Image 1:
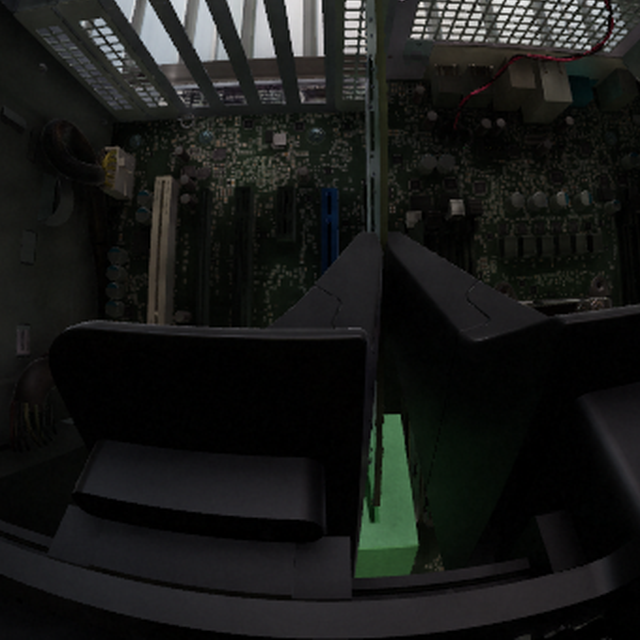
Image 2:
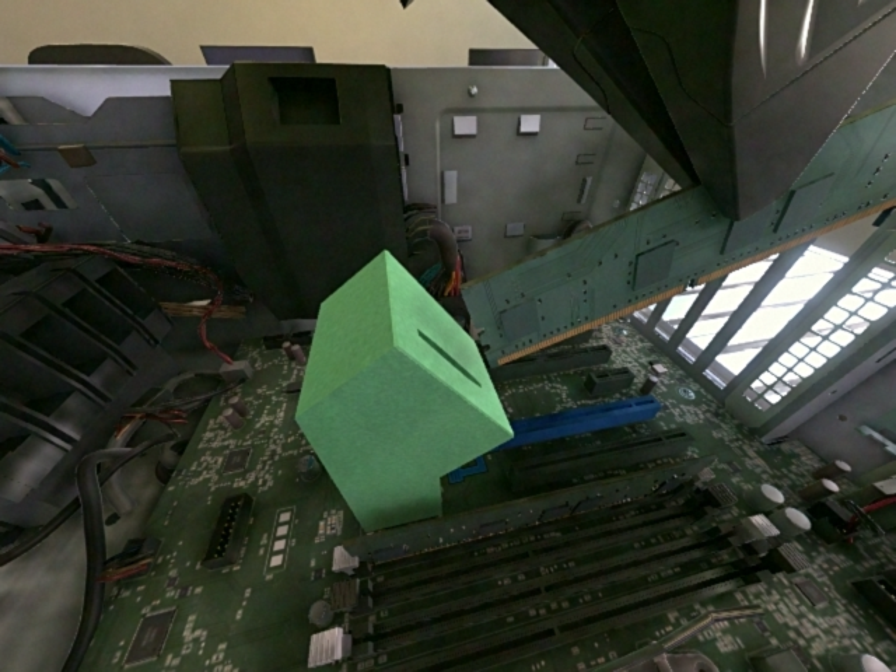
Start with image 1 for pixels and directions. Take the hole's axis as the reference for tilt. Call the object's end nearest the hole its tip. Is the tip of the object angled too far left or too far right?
Too far right
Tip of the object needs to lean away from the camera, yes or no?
Yes
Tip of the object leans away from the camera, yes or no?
No
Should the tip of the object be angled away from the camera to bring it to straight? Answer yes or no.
yes
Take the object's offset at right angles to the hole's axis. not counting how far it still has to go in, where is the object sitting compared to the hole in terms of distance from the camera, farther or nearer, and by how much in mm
nearer, 4.0 mm
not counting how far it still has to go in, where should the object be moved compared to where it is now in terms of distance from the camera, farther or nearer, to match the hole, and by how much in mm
farther, 4.0 mm
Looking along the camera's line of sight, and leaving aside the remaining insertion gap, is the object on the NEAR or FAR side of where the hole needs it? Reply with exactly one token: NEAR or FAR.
NEAR
